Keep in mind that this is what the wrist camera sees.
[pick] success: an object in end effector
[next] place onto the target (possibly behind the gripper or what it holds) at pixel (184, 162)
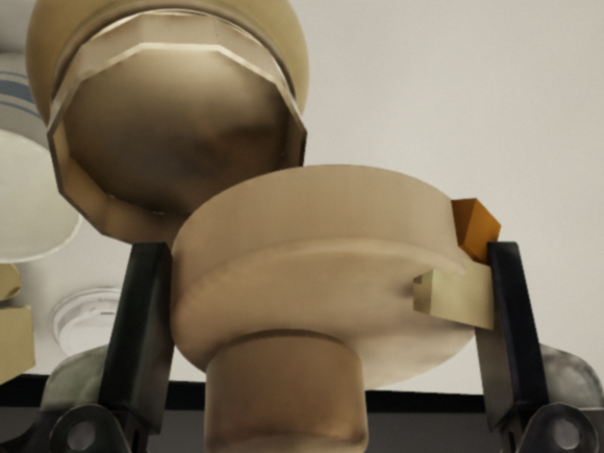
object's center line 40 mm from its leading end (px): (336, 414)
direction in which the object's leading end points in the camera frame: [-0.07, -0.81, 0.59]
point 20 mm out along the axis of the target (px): (189, 208)
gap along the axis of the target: 30.9 mm

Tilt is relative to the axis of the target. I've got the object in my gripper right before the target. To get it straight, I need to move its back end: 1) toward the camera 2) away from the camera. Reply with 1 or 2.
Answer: 1

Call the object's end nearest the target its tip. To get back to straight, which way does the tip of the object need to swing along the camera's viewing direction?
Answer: Away from the camera

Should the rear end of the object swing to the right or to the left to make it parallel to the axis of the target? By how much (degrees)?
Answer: right, 10.2°

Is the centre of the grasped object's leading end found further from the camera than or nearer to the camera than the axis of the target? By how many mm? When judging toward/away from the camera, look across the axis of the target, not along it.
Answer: further, 18.1 mm

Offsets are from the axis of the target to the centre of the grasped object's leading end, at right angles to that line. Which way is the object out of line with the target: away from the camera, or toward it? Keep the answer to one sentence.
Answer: It is out of line away from the camera.

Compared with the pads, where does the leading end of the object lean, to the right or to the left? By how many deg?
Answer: left, 4.2°
